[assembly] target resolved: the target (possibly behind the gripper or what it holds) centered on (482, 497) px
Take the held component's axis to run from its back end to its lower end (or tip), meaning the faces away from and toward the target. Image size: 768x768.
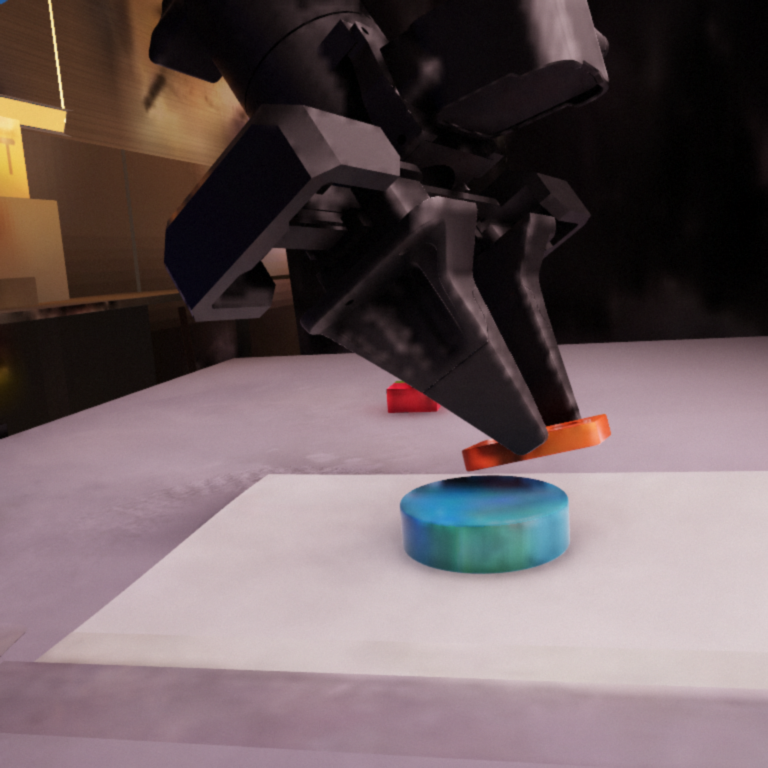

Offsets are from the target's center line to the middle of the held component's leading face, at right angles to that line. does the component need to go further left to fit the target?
yes

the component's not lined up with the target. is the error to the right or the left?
to the right

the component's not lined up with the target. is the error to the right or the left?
to the right

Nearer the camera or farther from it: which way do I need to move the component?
Nearer the camera.

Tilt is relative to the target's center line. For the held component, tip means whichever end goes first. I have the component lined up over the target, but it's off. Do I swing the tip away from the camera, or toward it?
Away from the camera.

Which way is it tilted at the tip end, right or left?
right

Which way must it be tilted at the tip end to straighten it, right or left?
left

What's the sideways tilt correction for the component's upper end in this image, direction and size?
Right, 11.6°
